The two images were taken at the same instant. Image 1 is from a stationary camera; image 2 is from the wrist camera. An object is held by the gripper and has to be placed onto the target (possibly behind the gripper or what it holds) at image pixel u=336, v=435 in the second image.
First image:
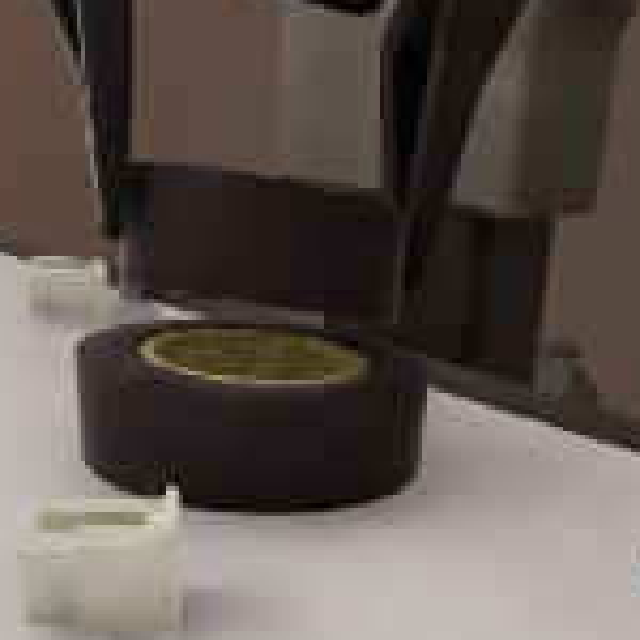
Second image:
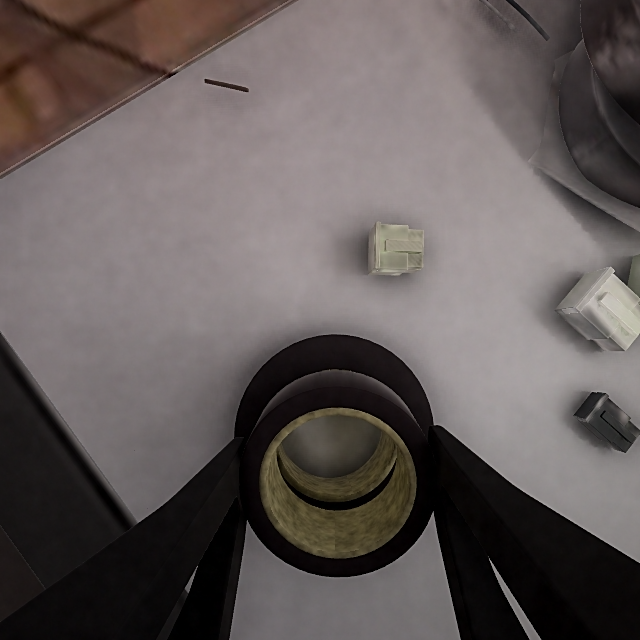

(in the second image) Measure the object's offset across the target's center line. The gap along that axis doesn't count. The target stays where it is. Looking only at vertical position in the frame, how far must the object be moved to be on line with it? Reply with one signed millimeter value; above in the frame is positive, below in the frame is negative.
+3.2 mm

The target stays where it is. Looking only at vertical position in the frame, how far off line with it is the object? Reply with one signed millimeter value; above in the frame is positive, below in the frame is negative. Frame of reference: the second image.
-3.2 mm

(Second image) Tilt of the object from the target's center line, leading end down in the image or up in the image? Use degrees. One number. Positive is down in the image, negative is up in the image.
-10

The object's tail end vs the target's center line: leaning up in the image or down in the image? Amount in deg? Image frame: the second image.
10 degrees down

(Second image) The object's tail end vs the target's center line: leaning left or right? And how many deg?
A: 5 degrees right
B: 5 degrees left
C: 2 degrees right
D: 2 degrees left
B

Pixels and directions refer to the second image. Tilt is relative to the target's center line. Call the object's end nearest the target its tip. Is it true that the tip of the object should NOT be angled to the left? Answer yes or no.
no

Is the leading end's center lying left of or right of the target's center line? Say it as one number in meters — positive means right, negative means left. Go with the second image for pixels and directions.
-0.0007

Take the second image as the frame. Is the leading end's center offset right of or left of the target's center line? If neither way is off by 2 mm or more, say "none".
none
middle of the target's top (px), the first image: (259, 353)
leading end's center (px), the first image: (262, 305)
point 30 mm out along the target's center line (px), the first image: (261, 174)
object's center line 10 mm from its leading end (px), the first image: (268, 248)
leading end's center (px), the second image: (336, 452)
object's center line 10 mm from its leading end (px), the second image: (336, 468)
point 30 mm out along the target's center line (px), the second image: (349, 461)
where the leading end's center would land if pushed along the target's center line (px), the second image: (333, 446)
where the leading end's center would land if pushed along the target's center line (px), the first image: (262, 349)

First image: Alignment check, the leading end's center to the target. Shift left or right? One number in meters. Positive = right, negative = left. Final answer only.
-0.0005

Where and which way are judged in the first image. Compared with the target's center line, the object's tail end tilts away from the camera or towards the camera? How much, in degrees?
10 degrees away
